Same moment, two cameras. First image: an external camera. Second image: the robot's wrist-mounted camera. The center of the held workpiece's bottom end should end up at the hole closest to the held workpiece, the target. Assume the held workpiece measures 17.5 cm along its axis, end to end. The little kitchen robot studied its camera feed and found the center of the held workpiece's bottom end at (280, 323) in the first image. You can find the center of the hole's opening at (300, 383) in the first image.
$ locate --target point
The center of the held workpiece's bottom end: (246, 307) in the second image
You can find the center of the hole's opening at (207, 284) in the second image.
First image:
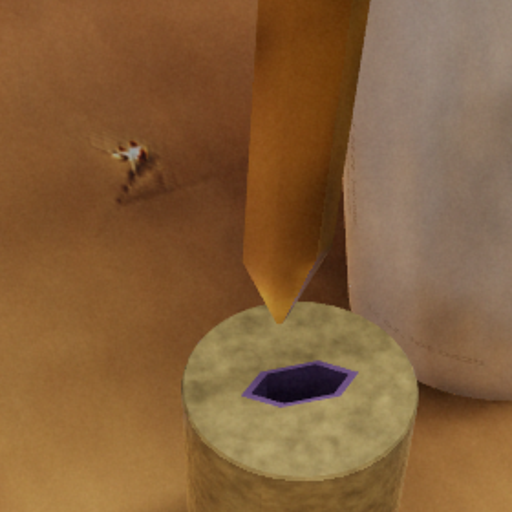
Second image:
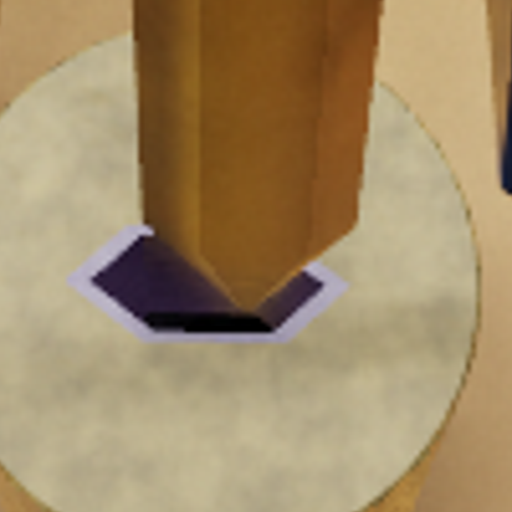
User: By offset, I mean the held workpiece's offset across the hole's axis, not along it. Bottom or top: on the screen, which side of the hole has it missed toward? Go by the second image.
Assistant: bottom
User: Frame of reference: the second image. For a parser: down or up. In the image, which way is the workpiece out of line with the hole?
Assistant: down
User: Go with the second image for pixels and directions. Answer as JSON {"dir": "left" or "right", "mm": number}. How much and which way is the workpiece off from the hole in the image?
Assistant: {"dir": "right", "mm": 2.4}
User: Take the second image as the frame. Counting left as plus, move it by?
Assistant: 2.4 mm
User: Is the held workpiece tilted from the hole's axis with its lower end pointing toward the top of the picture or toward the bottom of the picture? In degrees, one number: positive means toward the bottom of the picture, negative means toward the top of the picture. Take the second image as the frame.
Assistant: 7.9
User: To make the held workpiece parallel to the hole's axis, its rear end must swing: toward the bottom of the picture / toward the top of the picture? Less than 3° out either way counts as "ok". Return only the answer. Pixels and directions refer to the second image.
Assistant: Down
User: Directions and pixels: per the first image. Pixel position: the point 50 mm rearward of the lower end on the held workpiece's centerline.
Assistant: (310, 44)
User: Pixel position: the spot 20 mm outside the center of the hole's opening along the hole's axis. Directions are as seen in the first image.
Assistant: (306, 285)
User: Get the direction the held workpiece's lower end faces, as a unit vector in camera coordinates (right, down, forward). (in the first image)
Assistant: [-0.07, 0.53, 0.84]
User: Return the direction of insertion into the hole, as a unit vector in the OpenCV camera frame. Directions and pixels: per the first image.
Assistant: [-0.04, 0.64, 0.77]
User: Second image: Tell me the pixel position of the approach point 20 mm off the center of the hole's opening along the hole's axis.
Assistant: (206, 222)
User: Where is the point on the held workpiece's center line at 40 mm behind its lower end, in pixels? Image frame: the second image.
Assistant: (255, 64)
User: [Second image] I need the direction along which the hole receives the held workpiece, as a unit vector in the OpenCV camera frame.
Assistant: [-0.02, 0.28, 0.96]
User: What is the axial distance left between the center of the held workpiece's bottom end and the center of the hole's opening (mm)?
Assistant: 10.1 mm
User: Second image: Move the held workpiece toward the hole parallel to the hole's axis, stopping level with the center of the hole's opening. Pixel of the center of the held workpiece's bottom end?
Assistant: (244, 335)
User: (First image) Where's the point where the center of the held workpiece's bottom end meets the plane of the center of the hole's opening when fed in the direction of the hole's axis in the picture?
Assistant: (278, 370)
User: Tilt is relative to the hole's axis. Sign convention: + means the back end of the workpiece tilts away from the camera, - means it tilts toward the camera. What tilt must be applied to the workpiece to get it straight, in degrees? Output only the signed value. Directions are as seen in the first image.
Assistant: +7.5
